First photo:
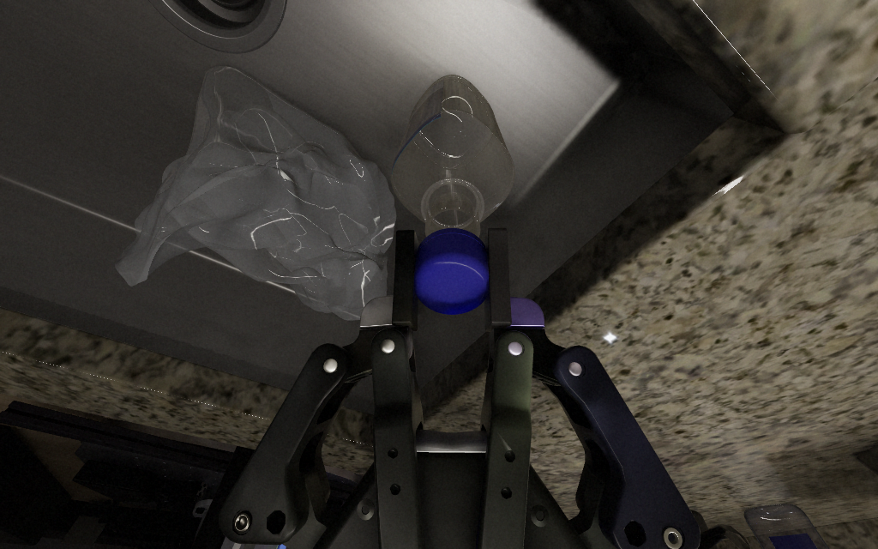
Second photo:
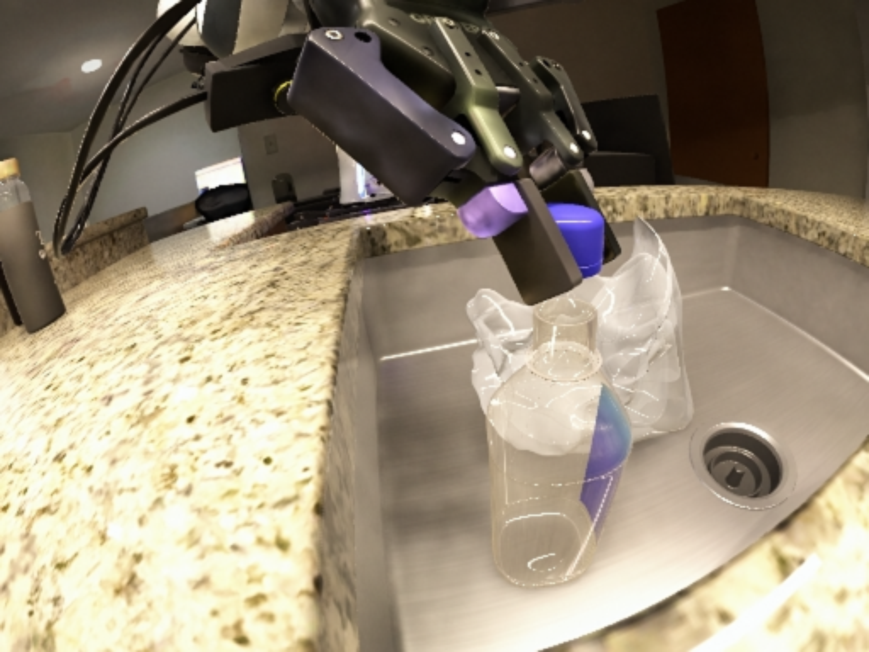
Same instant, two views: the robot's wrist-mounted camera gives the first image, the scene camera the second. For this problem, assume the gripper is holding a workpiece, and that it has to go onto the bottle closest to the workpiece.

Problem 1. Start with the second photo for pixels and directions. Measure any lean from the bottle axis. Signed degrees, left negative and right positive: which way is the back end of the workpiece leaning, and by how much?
+3.4°

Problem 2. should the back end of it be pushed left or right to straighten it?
left

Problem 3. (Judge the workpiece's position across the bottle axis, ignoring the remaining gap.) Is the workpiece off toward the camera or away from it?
away

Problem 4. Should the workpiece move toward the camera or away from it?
toward

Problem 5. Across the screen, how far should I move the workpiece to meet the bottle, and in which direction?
1.7 mm to the right
